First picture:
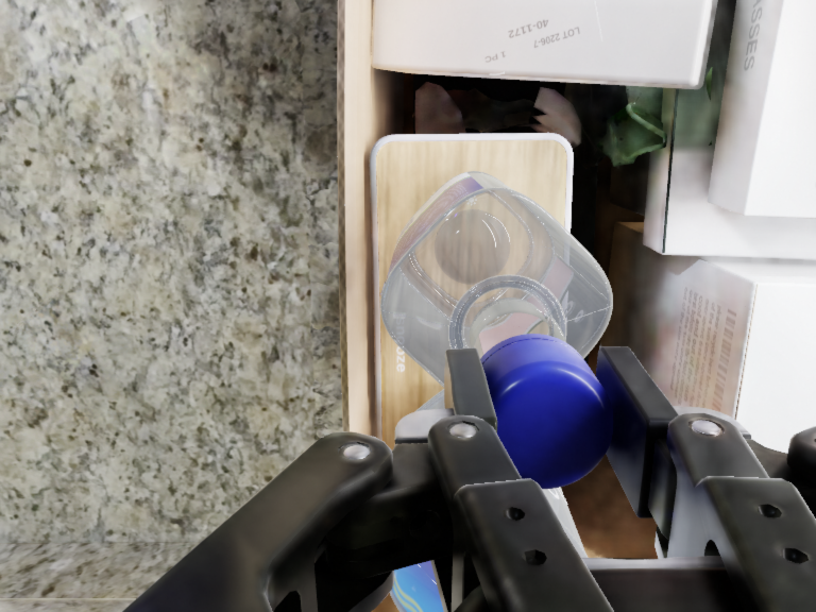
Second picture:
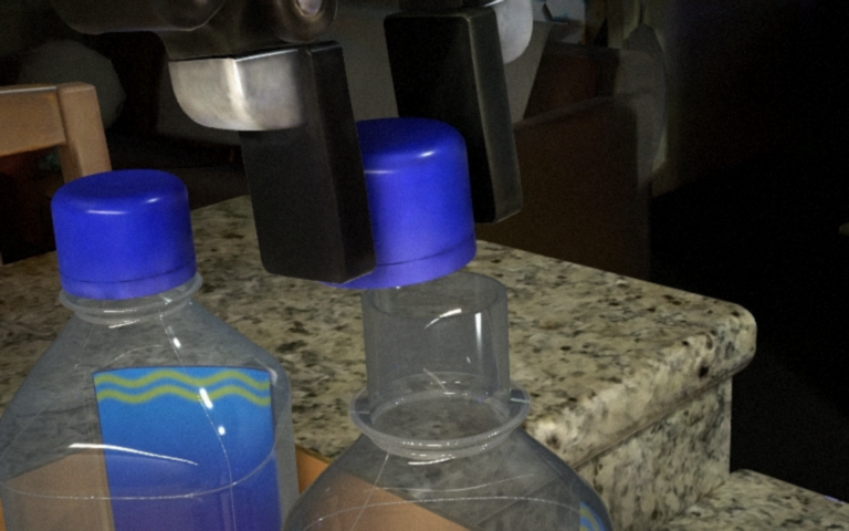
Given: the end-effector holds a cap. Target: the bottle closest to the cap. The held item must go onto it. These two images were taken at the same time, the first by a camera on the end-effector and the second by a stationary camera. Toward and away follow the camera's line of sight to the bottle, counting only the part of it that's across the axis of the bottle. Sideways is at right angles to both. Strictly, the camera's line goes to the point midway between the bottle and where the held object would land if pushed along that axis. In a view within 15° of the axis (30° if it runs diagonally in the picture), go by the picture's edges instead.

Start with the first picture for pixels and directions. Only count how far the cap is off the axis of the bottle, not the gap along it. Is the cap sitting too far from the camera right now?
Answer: Yes

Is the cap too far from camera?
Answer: Yes

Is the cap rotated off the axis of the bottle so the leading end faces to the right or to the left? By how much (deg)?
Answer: Left, 1.1°

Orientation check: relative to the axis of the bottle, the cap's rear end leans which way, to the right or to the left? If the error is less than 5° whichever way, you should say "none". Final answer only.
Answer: none

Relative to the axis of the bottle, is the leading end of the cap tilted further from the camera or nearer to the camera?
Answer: Nearer
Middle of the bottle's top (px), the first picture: (516, 355)
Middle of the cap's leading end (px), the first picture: (529, 393)
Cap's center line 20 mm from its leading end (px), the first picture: (545, 428)
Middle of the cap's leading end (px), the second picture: (389, 258)
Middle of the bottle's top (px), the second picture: (434, 294)
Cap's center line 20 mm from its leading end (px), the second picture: (377, 147)
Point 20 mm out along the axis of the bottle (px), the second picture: (428, 182)
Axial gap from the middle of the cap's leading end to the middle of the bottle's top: 5.6 mm
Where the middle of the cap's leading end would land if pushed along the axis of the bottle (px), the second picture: (391, 288)
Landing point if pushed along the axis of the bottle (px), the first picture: (526, 385)

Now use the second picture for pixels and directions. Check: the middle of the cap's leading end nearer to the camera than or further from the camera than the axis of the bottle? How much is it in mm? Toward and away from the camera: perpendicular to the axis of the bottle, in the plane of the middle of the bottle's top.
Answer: Further, 4.0 mm

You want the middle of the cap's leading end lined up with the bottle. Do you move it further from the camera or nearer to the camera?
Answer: Nearer

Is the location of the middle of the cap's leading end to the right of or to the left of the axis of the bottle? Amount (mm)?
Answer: Left, 7.4 mm

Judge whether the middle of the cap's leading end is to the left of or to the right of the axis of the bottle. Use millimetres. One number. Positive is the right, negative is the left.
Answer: -7.4
